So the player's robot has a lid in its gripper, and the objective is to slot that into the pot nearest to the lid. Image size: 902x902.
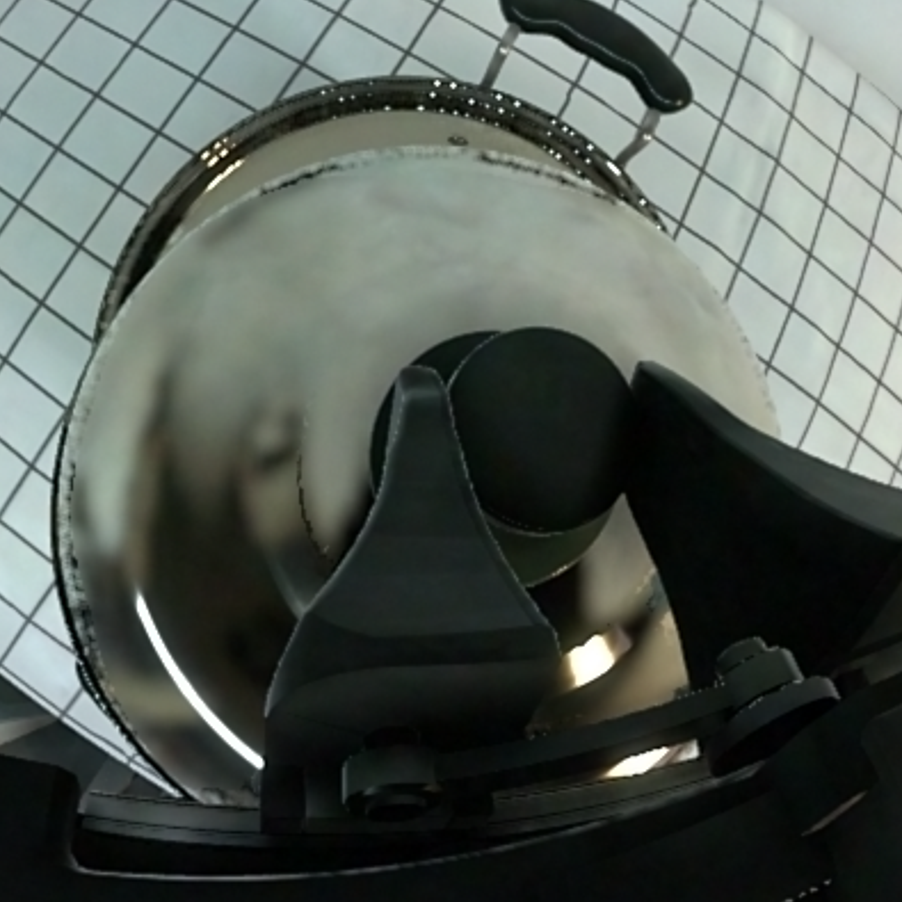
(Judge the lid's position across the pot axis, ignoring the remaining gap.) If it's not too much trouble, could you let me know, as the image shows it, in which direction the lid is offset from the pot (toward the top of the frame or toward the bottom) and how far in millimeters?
Toward the bottom of the frame, 30.2 mm

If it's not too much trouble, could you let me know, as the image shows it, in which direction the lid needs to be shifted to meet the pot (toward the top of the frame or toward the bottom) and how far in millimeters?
Toward the top of the frame, 30.2 mm

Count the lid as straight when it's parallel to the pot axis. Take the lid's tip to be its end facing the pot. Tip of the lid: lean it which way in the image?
Right

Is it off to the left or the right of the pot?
right

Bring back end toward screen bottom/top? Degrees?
Toward screen bottom, 16°

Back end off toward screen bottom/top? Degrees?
Toward screen top, 16°

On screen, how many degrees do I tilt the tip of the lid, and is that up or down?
16°, up
